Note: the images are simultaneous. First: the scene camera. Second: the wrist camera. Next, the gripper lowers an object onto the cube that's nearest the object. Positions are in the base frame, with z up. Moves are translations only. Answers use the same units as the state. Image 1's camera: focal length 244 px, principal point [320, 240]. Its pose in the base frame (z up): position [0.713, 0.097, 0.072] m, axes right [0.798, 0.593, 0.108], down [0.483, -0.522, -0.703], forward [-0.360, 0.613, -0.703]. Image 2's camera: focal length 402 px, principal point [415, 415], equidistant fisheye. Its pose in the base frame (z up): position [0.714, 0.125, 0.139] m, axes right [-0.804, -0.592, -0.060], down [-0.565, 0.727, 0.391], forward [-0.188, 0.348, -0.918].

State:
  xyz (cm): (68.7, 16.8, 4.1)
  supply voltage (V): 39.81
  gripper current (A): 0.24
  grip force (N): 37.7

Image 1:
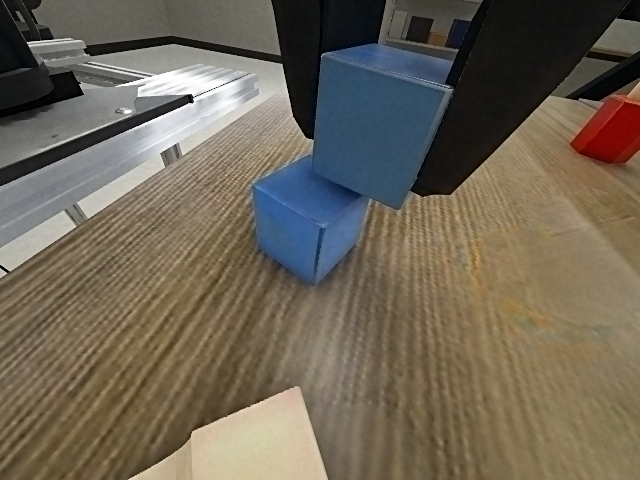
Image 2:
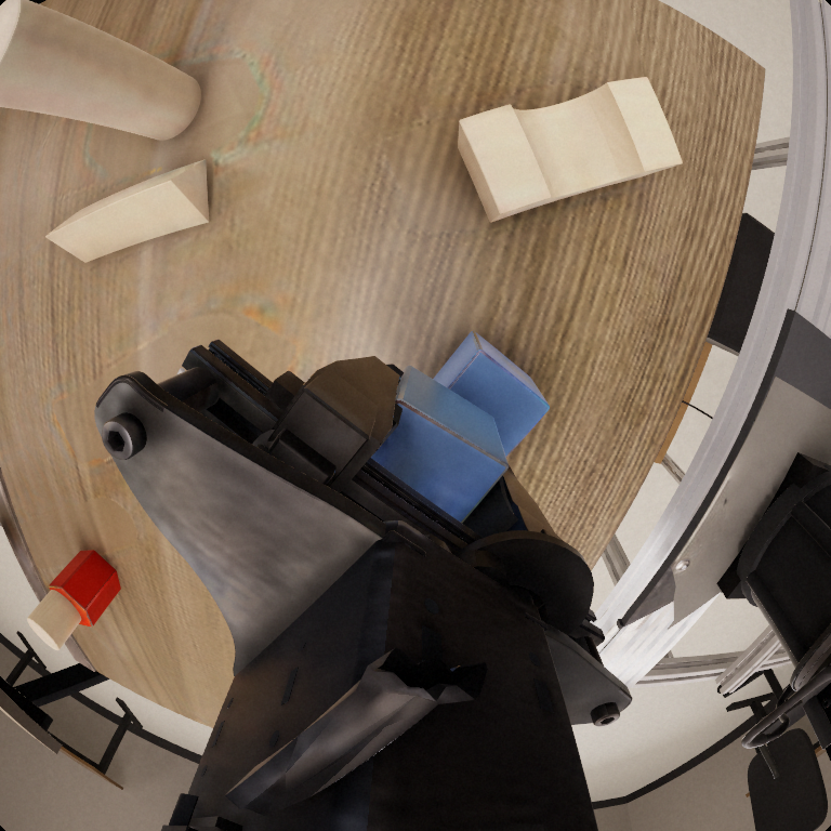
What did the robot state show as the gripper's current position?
(68.7, 16.8, 4.1)
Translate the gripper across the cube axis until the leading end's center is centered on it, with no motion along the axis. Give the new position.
(67.4, 15.5, 4.1)
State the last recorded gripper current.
0.24 A
